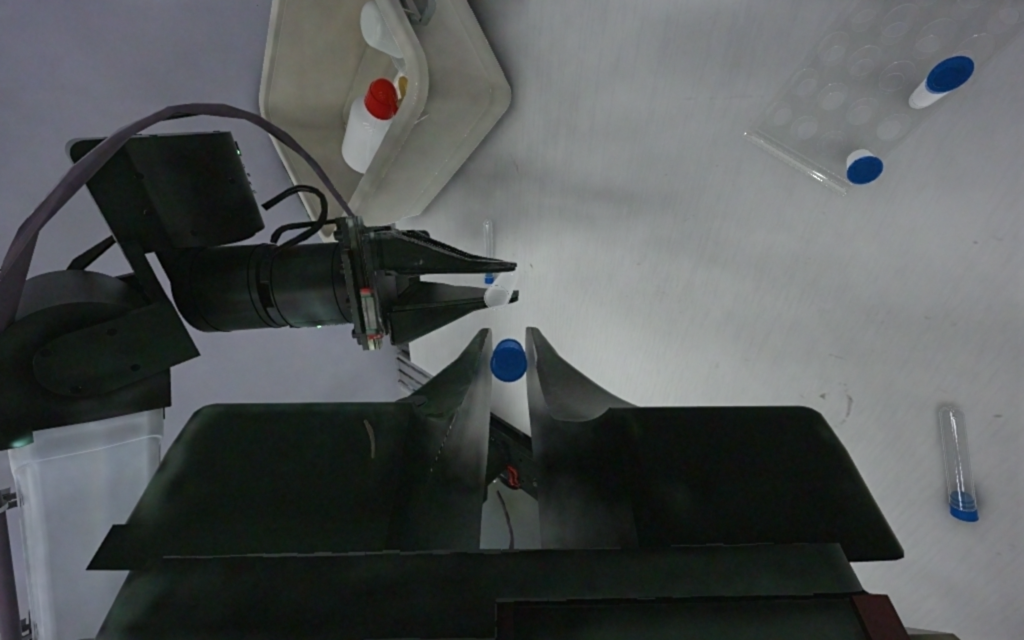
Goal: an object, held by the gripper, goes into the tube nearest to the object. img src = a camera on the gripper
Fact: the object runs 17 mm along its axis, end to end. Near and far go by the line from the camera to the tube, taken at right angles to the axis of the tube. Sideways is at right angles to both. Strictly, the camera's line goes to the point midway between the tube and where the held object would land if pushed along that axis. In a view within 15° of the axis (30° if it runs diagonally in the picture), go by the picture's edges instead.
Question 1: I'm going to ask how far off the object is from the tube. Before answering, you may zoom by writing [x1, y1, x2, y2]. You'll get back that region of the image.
[420, 240, 570, 390]
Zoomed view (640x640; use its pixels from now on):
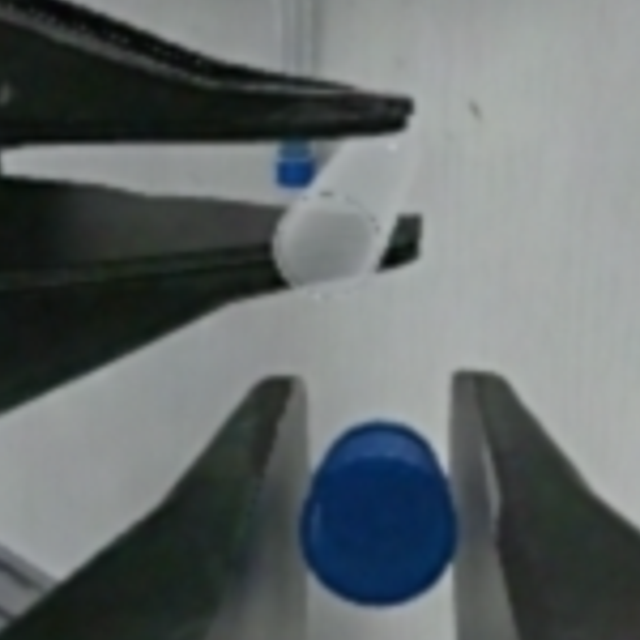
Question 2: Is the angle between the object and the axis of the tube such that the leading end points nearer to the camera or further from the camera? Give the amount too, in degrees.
5° further
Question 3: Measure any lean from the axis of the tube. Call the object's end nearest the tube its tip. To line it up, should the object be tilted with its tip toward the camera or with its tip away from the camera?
Tilt it 5° with its tip toward the camera.
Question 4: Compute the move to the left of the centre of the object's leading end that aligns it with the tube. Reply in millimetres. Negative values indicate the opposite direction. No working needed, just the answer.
+13.6
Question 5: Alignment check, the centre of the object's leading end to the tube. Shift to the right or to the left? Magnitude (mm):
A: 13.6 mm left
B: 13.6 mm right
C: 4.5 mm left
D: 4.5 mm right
A
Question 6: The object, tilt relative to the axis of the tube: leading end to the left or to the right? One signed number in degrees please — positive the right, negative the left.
-3
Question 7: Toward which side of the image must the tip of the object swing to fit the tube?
Right
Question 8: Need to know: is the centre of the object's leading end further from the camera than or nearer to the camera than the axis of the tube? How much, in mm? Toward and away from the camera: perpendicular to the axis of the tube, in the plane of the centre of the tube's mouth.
9.3 mm further
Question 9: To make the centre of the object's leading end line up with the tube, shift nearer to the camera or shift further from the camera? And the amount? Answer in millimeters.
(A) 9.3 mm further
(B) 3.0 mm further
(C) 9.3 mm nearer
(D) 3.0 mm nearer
C
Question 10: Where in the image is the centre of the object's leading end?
(381, 474)
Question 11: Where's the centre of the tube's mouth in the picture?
(327, 247)
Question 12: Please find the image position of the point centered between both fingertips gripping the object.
(382, 358)
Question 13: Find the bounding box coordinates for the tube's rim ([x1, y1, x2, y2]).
[277, 197, 378, 296]
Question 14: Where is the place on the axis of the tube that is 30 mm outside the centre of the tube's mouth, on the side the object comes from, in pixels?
(287, 313)
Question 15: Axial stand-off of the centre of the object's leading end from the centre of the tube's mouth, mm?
Unclear from nearly end-on: probably 28 to 46 mm. A side view would settle it.
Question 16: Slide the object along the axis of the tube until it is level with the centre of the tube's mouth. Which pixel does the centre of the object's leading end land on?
(409, 366)
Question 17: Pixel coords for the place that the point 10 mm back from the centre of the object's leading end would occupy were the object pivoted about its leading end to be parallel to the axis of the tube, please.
(370, 515)
